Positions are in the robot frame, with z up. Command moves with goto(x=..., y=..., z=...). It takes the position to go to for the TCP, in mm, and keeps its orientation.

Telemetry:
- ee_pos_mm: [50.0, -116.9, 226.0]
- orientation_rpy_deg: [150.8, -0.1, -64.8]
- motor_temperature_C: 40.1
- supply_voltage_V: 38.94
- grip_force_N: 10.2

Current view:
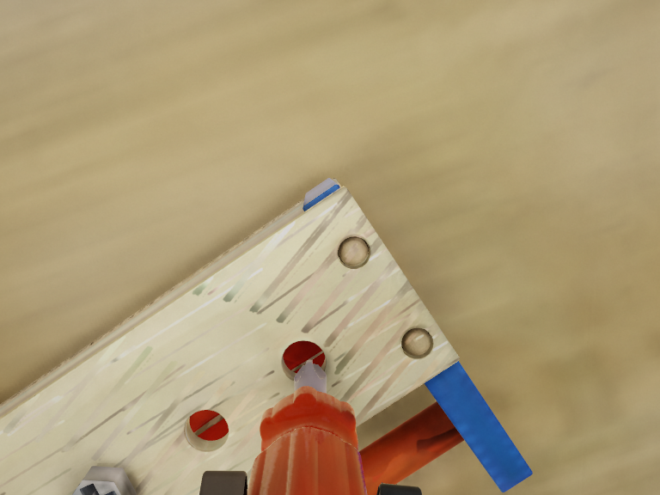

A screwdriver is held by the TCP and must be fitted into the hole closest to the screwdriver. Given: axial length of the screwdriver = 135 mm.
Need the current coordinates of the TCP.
[50.0, -116.9, 226.0]
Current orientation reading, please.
[150.8, -0.1, -64.8]
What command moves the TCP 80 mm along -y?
goto(x=50.0, y=-196.9, z=226.0)
